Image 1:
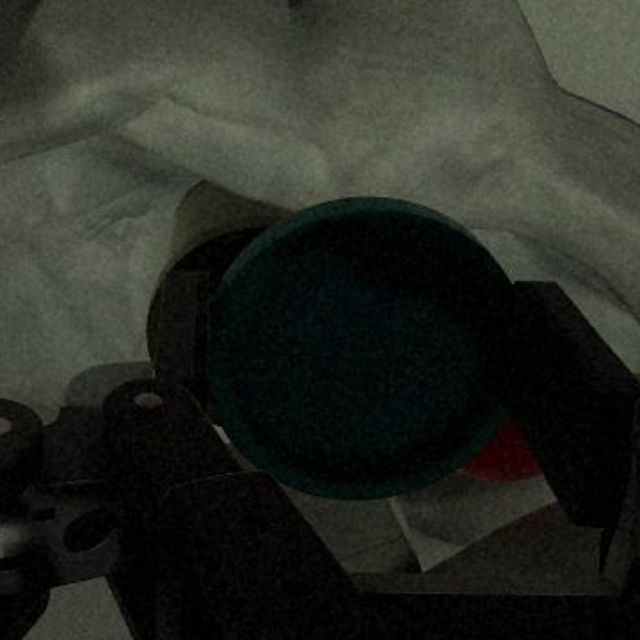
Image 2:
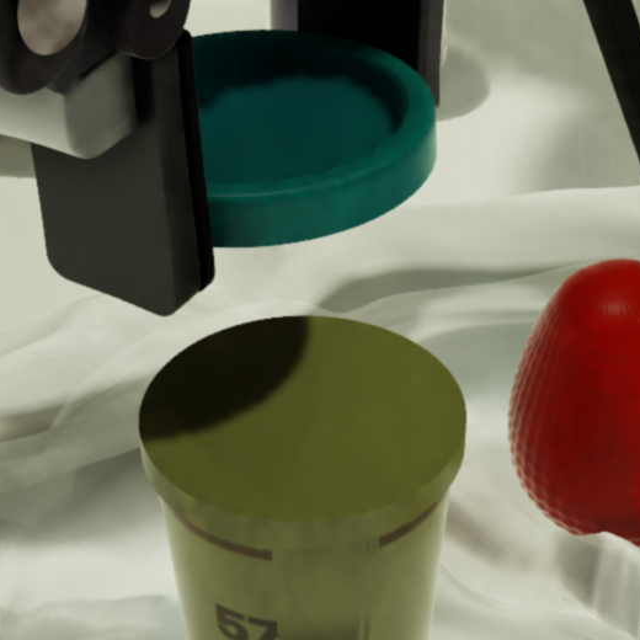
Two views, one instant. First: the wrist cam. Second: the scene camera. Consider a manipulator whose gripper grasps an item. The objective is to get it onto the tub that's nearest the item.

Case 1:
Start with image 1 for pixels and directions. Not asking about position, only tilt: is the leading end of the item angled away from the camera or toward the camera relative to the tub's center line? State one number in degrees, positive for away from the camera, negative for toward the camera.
4
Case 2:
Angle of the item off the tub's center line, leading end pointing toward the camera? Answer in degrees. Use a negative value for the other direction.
-4
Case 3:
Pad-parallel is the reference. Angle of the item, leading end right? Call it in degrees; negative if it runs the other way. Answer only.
0
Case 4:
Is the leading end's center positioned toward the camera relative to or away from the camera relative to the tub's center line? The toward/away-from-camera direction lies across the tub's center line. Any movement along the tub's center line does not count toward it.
Toward
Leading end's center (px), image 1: (359, 344)
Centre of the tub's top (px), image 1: (264, 335)
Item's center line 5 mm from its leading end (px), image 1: (364, 358)
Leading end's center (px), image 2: (256, 154)
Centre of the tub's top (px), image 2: (304, 409)
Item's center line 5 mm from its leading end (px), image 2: (252, 122)
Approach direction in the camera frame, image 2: [-0.08, 0.80, 0.60]
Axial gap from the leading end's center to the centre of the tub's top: 30.9 mm
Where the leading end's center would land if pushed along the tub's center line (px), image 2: (263, 331)
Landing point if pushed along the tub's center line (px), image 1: (333, 263)
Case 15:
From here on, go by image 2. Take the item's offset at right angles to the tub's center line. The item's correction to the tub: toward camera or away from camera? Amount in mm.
Toward camera, 19.2 mm.
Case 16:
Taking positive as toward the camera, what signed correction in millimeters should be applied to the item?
+19.2 mm
